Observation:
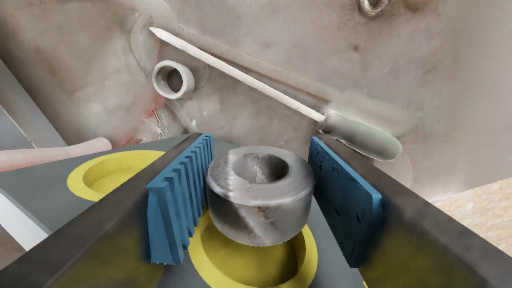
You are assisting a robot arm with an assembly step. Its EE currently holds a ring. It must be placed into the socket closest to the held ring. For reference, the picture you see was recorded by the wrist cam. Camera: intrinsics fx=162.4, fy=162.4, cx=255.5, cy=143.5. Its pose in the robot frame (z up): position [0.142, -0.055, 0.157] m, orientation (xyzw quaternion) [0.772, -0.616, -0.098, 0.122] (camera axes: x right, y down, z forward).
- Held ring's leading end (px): (259, 201)
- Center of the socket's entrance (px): (254, 227)
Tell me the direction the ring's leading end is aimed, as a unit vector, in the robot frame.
[-0.98, -0.20, -0.07]
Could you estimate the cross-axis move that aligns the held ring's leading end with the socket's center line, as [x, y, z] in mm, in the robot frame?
[0.0, 0.2, 6.8]
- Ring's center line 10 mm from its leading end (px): (259, 182)
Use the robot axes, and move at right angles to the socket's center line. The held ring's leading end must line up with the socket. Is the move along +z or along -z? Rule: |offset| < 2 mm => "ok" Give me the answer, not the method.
+z
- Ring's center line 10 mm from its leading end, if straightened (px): (264, 181)
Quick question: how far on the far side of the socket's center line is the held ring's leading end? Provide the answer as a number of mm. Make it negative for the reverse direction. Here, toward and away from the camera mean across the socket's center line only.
7
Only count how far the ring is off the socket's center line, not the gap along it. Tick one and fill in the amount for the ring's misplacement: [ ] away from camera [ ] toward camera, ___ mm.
Away from camera, 7 mm
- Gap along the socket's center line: 8 mm
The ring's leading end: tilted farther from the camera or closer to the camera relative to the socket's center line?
Farther
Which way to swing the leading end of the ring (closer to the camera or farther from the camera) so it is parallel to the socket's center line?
Closer
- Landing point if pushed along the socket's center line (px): (255, 215)
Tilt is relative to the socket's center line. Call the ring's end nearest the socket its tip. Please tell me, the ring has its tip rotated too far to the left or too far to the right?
Too far to the right.
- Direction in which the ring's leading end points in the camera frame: [-0.02, 0.93, 0.38]
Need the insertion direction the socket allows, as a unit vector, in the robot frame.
[-1.00, 0.00, 0.00]
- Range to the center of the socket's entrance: 7.7 cm
